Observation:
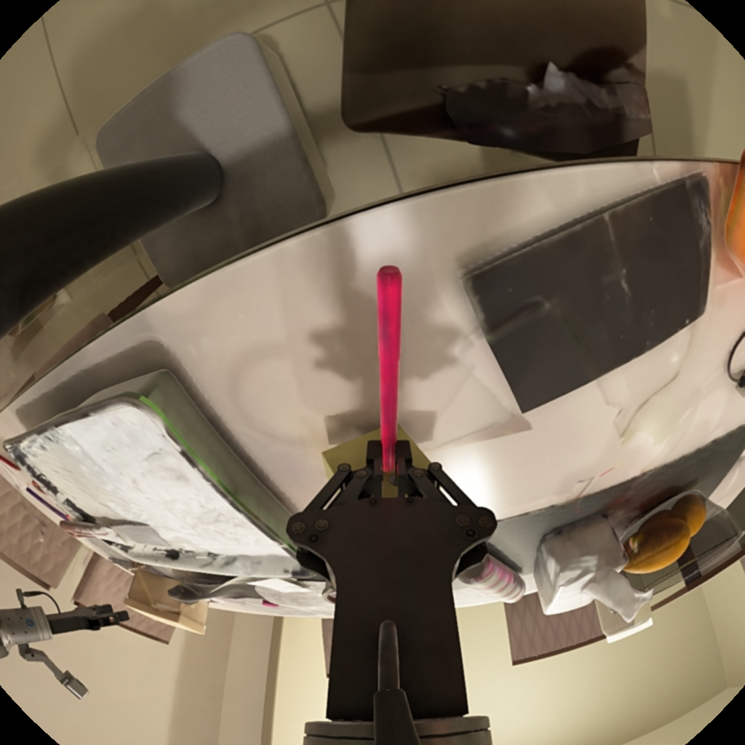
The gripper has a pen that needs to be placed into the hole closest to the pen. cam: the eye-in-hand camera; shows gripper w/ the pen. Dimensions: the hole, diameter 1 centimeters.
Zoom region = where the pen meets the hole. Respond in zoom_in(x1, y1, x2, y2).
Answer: zoom_in(340, 430, 440, 530)
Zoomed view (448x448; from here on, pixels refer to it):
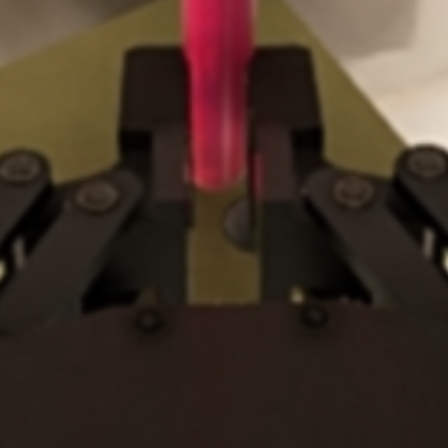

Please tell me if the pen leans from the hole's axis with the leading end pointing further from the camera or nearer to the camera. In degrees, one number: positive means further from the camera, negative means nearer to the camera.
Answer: 4

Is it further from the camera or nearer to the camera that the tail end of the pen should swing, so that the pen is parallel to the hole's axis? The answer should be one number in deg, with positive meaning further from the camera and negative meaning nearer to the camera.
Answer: 4

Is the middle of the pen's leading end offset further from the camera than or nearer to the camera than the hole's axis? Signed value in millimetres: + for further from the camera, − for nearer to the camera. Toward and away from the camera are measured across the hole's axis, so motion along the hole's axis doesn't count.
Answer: 3.2

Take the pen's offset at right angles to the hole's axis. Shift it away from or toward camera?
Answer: Toward
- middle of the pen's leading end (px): [216, 171]
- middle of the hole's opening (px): [259, 223]
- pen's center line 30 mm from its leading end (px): [218, 46]
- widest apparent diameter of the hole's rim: 69 px
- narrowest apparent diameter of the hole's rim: 56 px
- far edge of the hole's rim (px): [260, 194]
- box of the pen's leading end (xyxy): [188, 147, 245, 195]
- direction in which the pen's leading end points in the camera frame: [0.03, 0.74, 0.67]
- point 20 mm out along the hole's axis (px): [264, 141]
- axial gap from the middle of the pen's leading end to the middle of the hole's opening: 8.3 mm
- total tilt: 4°
